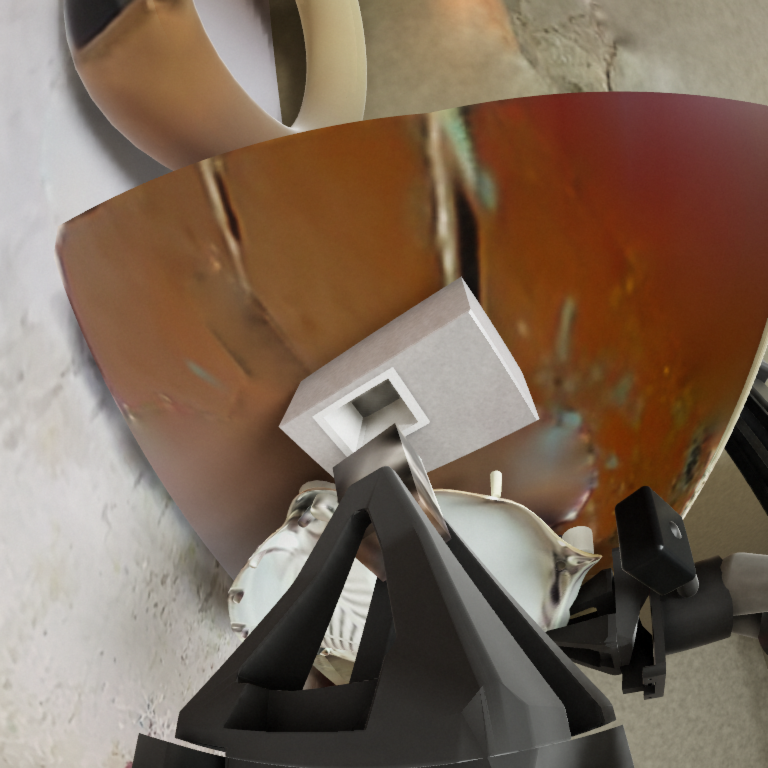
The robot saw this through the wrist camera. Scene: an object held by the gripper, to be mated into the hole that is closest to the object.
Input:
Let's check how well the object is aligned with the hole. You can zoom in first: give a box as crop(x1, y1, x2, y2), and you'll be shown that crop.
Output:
crop(290, 320, 480, 510)
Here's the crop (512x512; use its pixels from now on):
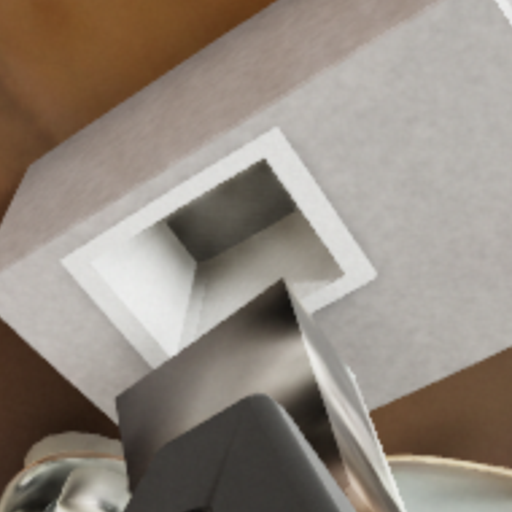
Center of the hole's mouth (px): [217, 269]
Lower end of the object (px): [234, 387]
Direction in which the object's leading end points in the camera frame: [-0.11, -0.39, 0.91]
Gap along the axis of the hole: 16.6 mm
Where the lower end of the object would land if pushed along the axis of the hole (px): [248, 301]
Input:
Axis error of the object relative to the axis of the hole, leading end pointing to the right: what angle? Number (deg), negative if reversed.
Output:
-10
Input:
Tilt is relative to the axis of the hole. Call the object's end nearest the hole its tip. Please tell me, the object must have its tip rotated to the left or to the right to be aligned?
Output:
To the right.
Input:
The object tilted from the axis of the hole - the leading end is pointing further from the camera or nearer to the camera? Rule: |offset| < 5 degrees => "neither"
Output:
Further
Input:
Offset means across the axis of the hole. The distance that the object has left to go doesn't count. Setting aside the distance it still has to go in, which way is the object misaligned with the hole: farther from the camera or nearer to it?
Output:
Farther
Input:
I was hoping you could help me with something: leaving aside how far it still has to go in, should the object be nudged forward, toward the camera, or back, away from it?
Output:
forward
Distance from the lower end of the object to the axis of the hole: 6.8 mm
